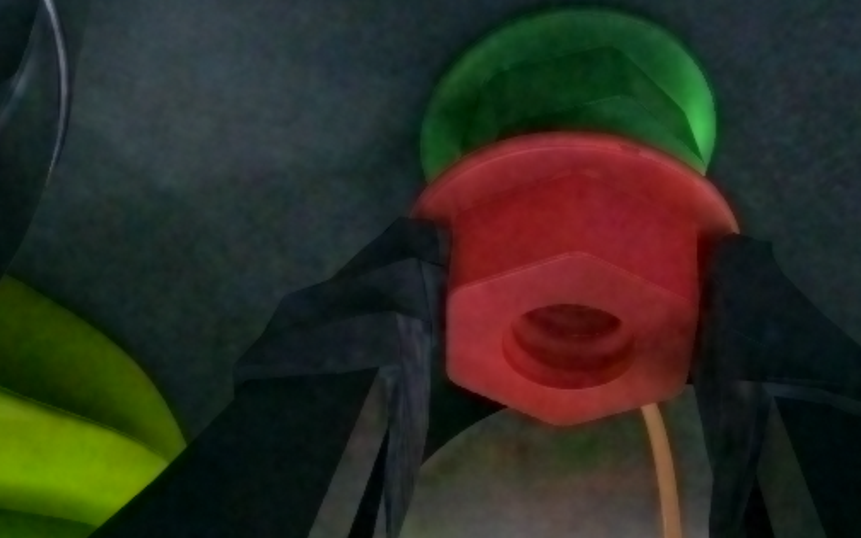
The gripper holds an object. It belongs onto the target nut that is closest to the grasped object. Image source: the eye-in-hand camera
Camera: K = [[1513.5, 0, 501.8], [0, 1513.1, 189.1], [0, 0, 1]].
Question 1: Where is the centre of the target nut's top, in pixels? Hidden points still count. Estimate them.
(586, 199)

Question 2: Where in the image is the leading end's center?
(572, 247)

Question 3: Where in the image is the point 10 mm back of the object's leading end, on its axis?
(569, 322)

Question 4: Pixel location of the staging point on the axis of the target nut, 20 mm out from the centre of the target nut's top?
(619, 318)

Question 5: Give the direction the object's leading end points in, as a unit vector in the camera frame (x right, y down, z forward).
[0.06, -0.71, 0.70]

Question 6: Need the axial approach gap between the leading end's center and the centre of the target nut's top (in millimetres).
9.3

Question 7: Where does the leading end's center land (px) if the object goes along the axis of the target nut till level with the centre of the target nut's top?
(559, 195)

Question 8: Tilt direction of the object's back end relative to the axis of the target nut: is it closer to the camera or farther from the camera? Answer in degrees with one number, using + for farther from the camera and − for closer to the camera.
+8

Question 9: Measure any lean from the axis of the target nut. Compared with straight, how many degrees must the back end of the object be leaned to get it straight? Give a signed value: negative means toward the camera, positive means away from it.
-8°

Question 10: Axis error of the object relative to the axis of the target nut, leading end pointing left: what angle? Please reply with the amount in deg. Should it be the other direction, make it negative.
-12

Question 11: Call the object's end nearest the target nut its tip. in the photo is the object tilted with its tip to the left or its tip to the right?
right

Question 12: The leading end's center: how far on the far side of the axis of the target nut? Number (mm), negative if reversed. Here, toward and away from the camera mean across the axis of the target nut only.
-1.5

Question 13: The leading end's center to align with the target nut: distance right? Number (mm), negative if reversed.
+2.8

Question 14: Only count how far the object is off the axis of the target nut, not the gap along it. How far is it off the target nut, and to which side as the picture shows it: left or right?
2.8 mm to the left
